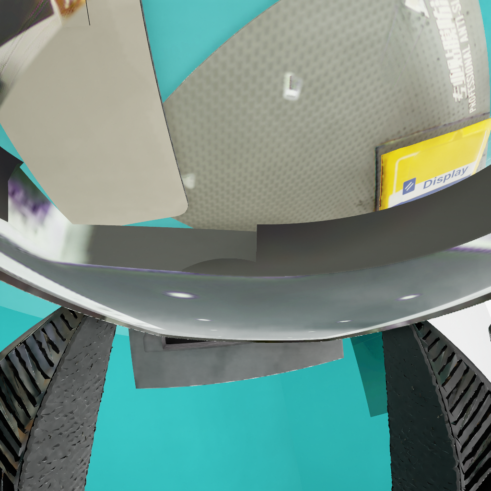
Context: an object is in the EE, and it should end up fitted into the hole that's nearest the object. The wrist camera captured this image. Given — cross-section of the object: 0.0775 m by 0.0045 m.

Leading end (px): x=244, y=337
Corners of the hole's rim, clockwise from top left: x=160, y=332, x=310, y=316, x=311, y=331, x=162, y=349
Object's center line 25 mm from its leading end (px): x=247, y=334
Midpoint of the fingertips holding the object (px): x=256, y=275
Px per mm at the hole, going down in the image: 1.9
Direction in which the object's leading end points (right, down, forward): [-0.05, 0.40, 0.91]
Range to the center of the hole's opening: 13.6 cm
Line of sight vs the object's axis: 4 degrees

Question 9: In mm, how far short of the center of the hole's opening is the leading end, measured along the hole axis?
Can't tell exactly when looking along the axis: roughly 16 to 30 mm. A side view would help.
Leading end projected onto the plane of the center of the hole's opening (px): x=237, y=334
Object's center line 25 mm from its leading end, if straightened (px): x=259, y=344

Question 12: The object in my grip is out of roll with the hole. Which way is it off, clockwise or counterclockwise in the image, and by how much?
Clockwise, by 9°.

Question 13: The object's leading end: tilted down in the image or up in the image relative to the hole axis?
Down

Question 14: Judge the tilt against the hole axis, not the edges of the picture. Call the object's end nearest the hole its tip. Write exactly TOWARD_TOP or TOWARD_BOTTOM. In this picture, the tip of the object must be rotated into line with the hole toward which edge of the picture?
TOWARD_TOP

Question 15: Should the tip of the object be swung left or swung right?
It should be swung left.
